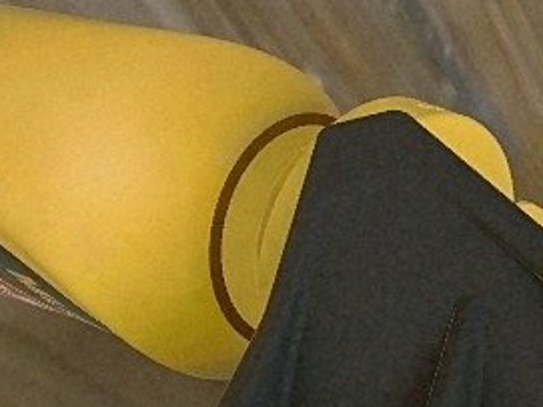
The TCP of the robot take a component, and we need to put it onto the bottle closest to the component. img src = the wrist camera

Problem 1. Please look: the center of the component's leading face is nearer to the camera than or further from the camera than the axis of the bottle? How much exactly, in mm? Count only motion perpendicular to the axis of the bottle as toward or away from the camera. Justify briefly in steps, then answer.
Leading end at (371, 235), bottle at (336, 239)
Gap along the axis ≈ 20.2 mm
Pushed straight on, it lands at (271, 211)
Its miss has a component of 69.7 px nearer to the camera
Scale that way ≈ 4.31 px/mm
Offset = 69.7 / 4.31 = 16.2 mm
Answer: Nearer, 16.2 mm
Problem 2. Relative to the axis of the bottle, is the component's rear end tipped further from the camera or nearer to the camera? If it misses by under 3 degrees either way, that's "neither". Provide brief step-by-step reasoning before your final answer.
If it were straight, the component would be seen about 51° from end-on
It's seen about 50° from end-on
Its rear end leans 51 - 50 = 1° nearer to the camera, so its leading end points further from the camera
Answer: neither
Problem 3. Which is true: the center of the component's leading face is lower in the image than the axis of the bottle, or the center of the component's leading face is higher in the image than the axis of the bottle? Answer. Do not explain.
Higher
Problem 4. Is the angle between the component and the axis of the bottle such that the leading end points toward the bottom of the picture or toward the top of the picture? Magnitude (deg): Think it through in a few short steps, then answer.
Leading end at (371, 235)
10 mm back along its center line: (422, 259)
If it were straight, that would be at (426, 248)
The difference has a component of 11.5 px toward the bottom of the picture
At about 7.5 px/mm, that's 11.5 / 7.5 = 1.5 mm
Its rear end leans asin(1.5 / 10) = 9° that way, so its leading end points toward the top of the picture
Answer: Up, 9 degrees
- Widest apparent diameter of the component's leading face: 291 px
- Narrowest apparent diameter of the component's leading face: 185 px
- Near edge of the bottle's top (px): (259, 220)
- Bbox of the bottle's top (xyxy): [255, 130, 405, 347]
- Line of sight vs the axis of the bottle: 49 degrees
